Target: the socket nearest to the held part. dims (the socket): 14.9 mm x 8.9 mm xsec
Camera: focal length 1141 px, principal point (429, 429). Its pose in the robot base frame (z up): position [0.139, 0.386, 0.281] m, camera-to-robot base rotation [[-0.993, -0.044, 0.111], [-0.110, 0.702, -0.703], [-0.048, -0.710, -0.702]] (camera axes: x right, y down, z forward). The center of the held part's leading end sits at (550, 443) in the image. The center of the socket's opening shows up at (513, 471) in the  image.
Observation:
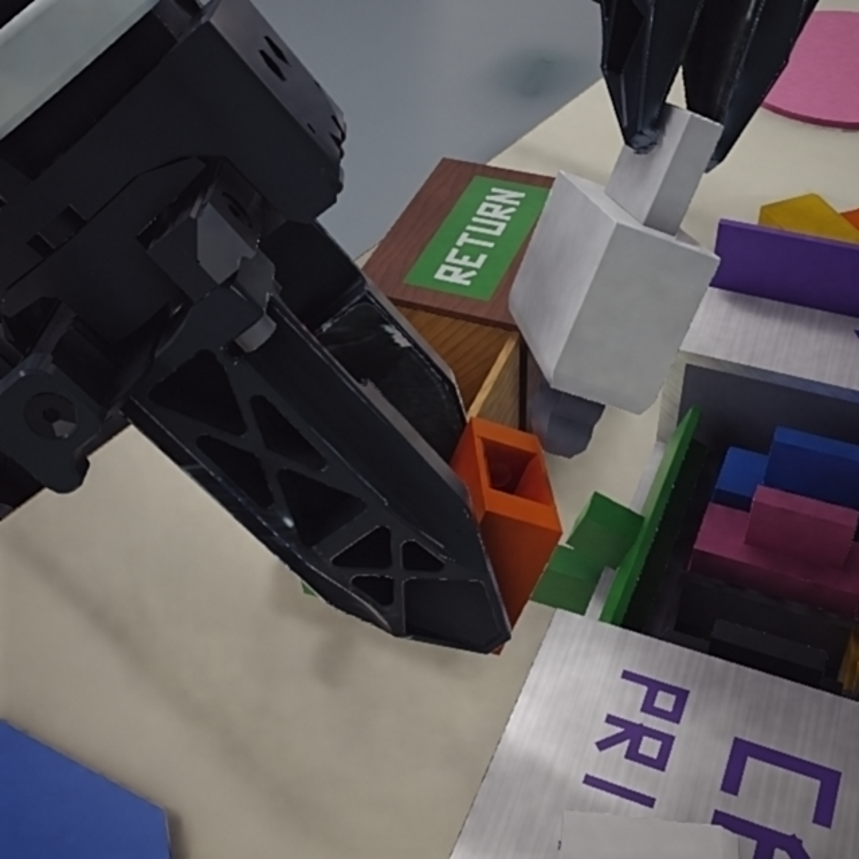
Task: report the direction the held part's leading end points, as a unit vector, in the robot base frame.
[0.34, 0.42, -0.84]
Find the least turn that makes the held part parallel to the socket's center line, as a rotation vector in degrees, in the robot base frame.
[-6, -1, -3]
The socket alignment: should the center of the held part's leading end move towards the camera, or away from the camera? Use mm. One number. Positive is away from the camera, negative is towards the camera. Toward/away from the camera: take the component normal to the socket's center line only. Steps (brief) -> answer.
Leading end at (550, 443), socket at (513, 471)
Gap along the axis ≈ 7.4 mm
Pushed straight in, it lands at (533, 477)
Its miss has a component of 2.9 px away from the camera
Scale that way ≈ 2.46 px/mm
Offset = 2.9 / 2.46 = 1.2 mm
Answer: -1.2
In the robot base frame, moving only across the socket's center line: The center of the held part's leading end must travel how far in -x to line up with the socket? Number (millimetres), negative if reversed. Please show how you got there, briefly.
Move right ≈ -3.6 mm, along [-0.91, 0.28, -0.29]
Move away from the camera ≈ -1.2 mm, along [-0.15, -0.91, -0.39]
x: -3.6 × -0.91 + -1.2 × -0.15 = 3.5 mm
Answer: -3.5
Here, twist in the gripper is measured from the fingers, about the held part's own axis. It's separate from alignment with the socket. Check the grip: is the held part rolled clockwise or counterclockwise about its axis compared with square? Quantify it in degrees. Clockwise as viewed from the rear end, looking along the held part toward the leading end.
0 degrees
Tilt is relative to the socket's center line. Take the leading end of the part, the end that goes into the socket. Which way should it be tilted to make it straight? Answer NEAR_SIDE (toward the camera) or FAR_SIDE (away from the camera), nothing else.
FAR_SIDE
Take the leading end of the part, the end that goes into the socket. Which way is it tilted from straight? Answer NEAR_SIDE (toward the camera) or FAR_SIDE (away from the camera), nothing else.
NEAR_SIDE
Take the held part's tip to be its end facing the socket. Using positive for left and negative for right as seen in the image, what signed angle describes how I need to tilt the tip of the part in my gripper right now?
3°
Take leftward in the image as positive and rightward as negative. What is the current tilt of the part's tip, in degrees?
-3°
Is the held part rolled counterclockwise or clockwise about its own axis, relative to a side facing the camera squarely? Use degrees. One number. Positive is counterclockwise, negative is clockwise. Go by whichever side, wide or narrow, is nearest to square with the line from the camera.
19
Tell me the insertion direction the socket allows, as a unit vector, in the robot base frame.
[0.38, 0.31, -0.87]
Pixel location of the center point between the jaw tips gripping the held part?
(671, 152)
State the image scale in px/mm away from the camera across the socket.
2.5
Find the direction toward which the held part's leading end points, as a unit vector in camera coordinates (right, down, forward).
[-0.34, 0.88, 0.33]
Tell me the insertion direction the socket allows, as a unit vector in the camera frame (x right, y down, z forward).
[-0.37, 0.82, 0.43]
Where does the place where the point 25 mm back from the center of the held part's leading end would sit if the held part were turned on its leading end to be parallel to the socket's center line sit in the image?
(613, 318)
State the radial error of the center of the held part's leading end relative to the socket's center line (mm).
3.7
